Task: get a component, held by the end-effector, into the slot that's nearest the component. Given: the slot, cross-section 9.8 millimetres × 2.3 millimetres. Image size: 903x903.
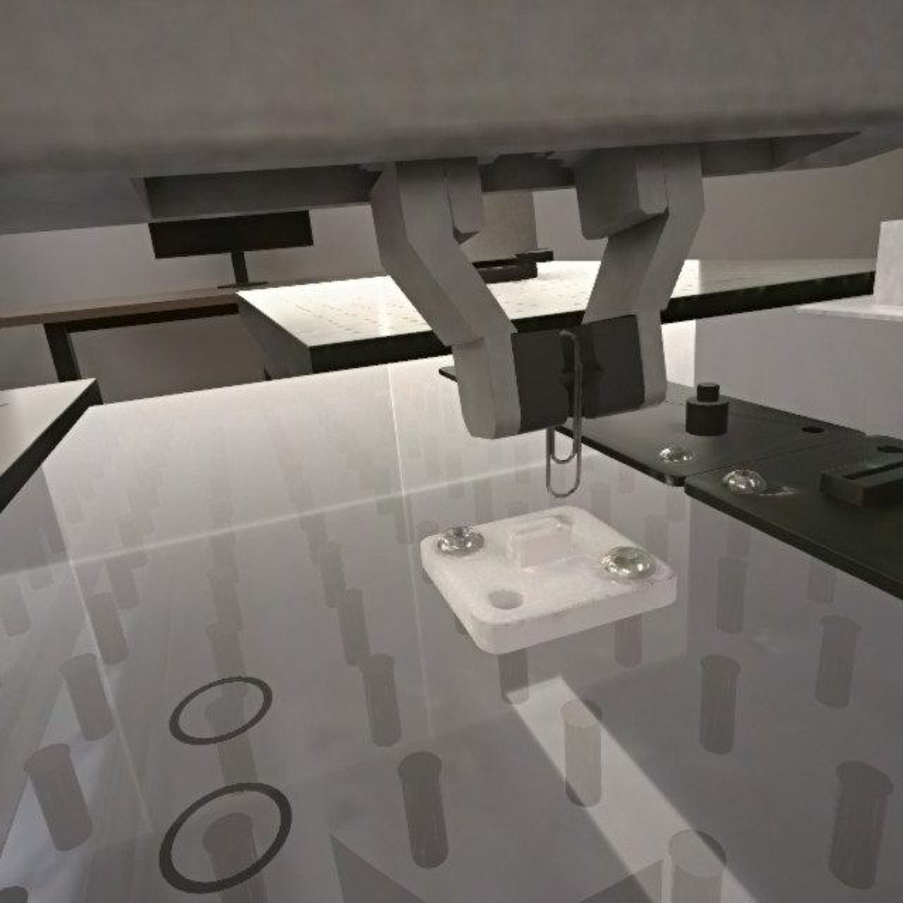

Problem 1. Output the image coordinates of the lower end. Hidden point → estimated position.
[563, 497]

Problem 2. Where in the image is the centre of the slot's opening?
[537, 527]

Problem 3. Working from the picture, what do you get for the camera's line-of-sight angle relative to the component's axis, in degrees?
62 deg

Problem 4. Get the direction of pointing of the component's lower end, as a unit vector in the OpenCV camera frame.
[0.06, 0.91, 0.41]

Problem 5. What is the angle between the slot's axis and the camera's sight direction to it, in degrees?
65 deg

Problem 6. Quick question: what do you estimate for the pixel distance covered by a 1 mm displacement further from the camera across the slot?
2.1

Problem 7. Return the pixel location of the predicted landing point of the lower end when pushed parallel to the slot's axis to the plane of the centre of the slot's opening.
[563, 515]

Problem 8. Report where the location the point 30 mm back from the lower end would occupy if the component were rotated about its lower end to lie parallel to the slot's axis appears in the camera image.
[558, 351]

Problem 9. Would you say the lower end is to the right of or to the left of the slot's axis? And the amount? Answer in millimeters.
Right, 5.3 mm

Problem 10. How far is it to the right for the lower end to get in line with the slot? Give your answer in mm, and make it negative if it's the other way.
-5.3

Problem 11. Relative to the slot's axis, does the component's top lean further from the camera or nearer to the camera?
Nearer

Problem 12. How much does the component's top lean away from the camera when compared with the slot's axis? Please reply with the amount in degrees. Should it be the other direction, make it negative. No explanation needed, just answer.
-6

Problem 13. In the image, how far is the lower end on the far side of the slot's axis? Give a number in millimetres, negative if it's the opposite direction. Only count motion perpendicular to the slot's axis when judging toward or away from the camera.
5.6
